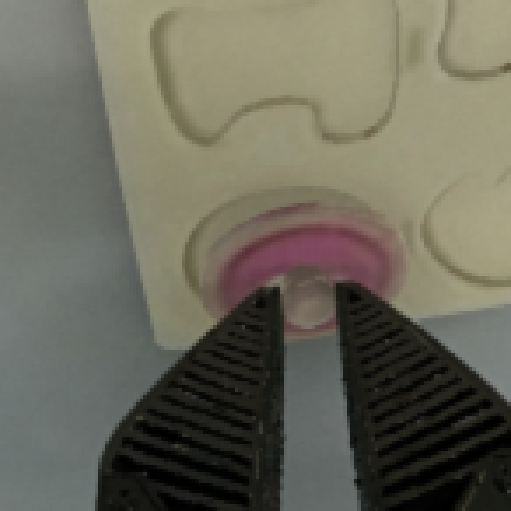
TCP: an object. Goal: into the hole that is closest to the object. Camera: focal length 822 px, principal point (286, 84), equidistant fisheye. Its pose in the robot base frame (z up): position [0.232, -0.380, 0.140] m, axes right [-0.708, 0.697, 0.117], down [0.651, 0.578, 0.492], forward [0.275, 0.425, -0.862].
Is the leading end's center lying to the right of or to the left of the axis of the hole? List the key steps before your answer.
Leading end at (305, 273), hole at (286, 259)
Gap along the axis ≈ 5.3 mm
Pushed straight in, it lands at (301, 256)
Its miss has a component of 15.2 px to the right
Scale that way ≈ 4.58 px/mm
Offset = 15.2 / 4.58 = 3.3 mm
So: right
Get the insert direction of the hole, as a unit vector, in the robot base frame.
[0.00, 0.00, -1.00]
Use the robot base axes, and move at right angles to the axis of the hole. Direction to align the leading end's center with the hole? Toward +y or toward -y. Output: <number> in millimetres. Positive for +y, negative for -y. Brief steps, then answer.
Move to the right ≈ -3.3 mm, along [-0.81, 0.59, 0.00]
Move away from the viewer ≈ -0.1 mm, along [0.59, 0.81, 0.00]
y: -3.3 × 0.59 + -0.1 × 0.81 = -2.0 mm
So: -2.0
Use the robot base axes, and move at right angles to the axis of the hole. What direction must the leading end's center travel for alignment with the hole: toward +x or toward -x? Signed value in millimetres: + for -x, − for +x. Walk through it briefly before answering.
Move to the right ≈ -3.3 mm, along [-0.81, 0.59, 0.00]
Move away from the viewer ≈ -0.1 mm, along [0.59, 0.81, 0.00]
x: -3.3 × -0.81 + -0.1 × 0.59 = 2.6 mm
So: -2.6
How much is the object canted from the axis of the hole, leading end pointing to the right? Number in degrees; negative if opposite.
-1
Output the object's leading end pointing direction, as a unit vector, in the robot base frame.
[-0.02, -0.06, -1.00]
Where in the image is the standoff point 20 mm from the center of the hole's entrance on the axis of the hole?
(298, 324)
